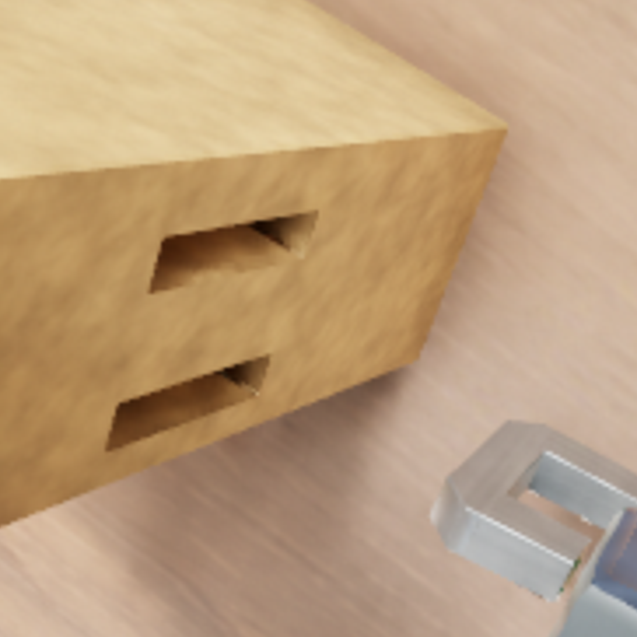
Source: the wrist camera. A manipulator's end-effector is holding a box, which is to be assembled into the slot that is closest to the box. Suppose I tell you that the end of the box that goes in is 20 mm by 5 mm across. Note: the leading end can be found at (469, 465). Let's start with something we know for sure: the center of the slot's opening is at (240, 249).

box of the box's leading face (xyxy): [420, 412, 512, 525]
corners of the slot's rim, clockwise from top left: (162, 237), (320, 209), (304, 258), (147, 294)
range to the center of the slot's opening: 12.9 cm
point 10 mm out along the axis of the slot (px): (330, 304)
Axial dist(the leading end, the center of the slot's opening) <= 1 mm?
no
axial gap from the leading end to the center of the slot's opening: 29 mm
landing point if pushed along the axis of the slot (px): (203, 302)
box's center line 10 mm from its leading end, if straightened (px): (559, 521)
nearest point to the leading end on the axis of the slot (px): (504, 411)
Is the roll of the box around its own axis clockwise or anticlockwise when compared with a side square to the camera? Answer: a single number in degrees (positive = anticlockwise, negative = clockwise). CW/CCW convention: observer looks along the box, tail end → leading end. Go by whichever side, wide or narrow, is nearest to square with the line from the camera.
31.9
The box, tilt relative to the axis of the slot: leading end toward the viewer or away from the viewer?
toward
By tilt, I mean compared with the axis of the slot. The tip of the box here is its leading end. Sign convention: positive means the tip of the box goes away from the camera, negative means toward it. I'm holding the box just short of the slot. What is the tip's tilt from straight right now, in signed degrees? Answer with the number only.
-8.0
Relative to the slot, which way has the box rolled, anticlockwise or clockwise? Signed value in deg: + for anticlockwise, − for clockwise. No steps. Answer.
0.3
